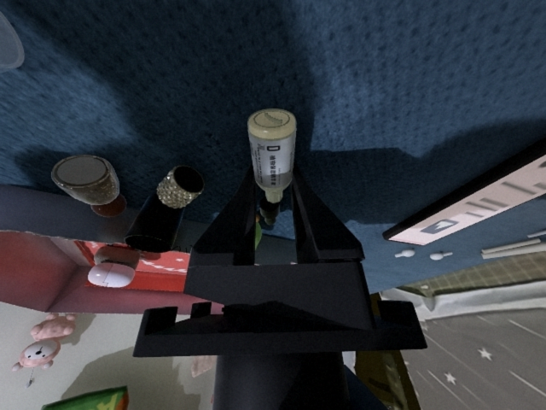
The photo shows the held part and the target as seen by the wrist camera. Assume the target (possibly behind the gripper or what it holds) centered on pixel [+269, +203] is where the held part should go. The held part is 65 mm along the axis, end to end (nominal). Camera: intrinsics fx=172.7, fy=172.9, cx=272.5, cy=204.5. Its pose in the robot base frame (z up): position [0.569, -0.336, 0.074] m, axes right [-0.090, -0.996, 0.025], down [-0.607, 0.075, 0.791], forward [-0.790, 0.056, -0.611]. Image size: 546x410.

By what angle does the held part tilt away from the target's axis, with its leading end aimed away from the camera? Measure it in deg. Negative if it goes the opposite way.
-0.4
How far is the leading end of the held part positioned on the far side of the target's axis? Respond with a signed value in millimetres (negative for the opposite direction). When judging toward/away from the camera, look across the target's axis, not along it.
-2.5
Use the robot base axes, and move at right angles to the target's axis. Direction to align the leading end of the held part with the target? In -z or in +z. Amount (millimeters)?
-z, 2.4 mm
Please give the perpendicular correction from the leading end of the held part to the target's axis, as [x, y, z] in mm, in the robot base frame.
[0.2, 4.4, -2.4]
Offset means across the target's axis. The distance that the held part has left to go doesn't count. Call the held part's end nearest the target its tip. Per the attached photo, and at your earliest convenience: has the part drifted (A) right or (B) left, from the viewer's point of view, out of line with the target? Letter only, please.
A
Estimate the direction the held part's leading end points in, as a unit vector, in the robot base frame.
[-1.00, 0.06, 0.02]
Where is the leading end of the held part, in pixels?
[274, 196]
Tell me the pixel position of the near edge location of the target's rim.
[269, 210]
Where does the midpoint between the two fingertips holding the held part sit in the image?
[273, 168]
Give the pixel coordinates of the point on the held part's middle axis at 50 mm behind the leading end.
[272, 142]
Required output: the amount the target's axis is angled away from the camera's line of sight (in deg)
38.9 deg
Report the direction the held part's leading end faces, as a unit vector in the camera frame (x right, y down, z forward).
[0.03, 0.63, 0.78]
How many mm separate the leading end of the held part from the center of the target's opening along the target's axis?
11.5 mm
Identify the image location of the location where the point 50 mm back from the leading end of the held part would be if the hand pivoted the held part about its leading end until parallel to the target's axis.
[272, 142]
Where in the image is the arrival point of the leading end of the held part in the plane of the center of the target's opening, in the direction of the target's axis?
[274, 205]
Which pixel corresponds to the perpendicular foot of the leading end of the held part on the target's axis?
[268, 194]
